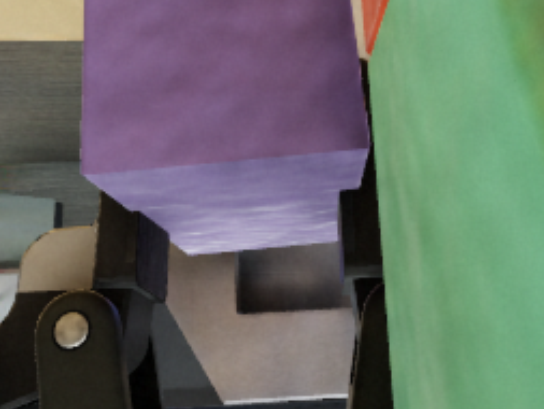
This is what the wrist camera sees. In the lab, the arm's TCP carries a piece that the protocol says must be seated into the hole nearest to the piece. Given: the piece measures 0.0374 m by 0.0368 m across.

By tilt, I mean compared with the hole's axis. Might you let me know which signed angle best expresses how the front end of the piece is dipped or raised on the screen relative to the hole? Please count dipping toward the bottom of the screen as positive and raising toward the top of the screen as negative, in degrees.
+3°
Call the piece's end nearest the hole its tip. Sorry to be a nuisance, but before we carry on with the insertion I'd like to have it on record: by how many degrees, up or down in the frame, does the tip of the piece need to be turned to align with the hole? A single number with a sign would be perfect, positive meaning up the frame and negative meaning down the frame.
+3°
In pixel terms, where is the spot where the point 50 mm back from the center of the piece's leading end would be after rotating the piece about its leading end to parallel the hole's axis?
(247, 110)
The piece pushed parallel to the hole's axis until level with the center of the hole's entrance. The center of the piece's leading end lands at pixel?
(262, 175)
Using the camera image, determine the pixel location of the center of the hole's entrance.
(310, 228)
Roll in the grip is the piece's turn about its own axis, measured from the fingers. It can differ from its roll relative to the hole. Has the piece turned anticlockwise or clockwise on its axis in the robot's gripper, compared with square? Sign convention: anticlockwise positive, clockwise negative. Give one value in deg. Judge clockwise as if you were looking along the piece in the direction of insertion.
3
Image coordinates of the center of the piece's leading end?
(260, 169)
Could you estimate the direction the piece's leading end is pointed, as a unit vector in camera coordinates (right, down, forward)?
[0.03, 0.33, 0.94]
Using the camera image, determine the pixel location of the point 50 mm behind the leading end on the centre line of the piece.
(237, 93)
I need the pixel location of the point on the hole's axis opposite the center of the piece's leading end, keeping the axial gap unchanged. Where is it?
(311, 224)
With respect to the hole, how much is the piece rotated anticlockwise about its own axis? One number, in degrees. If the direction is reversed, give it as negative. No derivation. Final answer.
2
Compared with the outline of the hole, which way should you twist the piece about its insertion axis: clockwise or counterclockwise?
Twist it clockwise.
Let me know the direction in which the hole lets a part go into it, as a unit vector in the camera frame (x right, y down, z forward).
[0.00, 0.28, 0.96]
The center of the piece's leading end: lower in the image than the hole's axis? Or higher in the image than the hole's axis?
higher
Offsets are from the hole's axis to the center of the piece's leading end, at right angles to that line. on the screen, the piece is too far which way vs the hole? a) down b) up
b
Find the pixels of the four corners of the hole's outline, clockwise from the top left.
(231, 156), (380, 148), (394, 305), (236, 314)
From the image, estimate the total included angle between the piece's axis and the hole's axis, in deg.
4°
